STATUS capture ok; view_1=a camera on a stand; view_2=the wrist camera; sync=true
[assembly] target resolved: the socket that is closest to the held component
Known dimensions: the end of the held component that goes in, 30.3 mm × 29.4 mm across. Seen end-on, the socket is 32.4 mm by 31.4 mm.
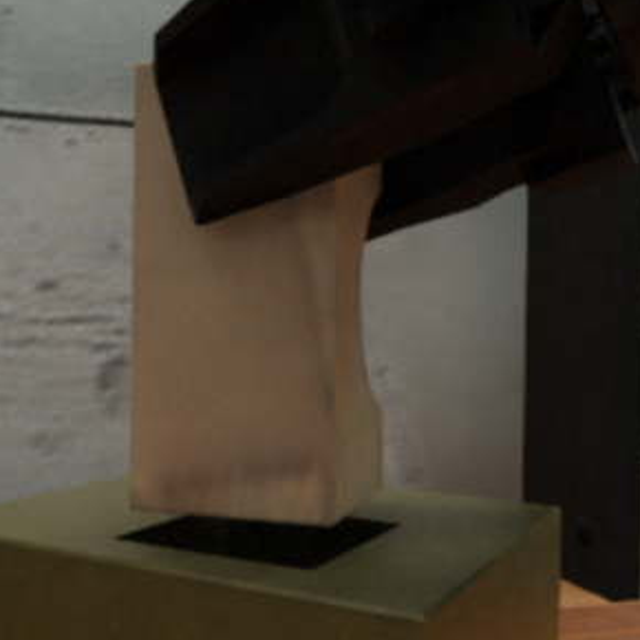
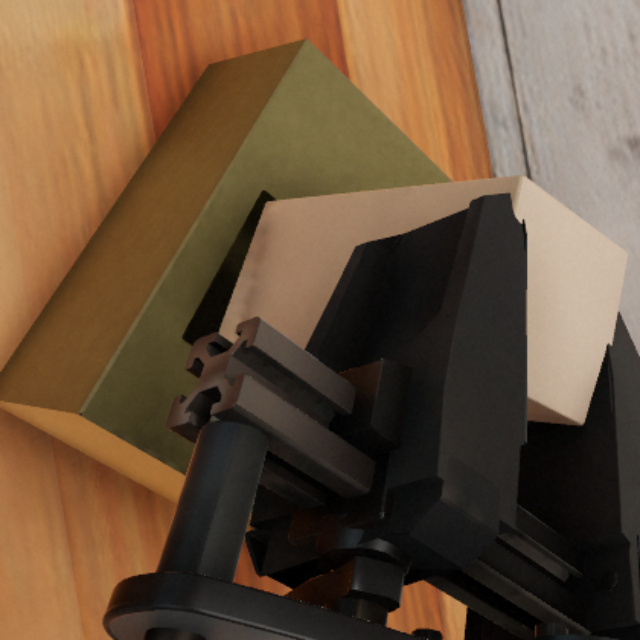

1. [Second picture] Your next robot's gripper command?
Twist the held component 9° clockwise, as seen from its rear end. Then slide it straight in.
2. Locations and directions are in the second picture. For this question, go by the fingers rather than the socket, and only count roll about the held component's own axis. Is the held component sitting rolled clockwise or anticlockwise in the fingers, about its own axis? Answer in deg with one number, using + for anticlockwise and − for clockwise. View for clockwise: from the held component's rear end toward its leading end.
9
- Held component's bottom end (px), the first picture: (264, 499)
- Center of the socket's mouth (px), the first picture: (263, 530)
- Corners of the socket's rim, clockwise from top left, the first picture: (111, 538), (231, 501), (402, 524), (309, 571)
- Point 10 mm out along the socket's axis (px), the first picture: (264, 463)
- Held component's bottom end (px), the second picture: (297, 304)
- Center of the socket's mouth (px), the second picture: (282, 303)
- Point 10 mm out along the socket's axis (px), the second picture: (314, 304)
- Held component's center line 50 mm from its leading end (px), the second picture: (493, 304)
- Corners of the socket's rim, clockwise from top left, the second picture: (263, 188), (368, 276), (301, 419), (178, 336)
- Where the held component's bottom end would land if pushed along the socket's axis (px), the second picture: (282, 304)
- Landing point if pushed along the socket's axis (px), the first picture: (264, 530)
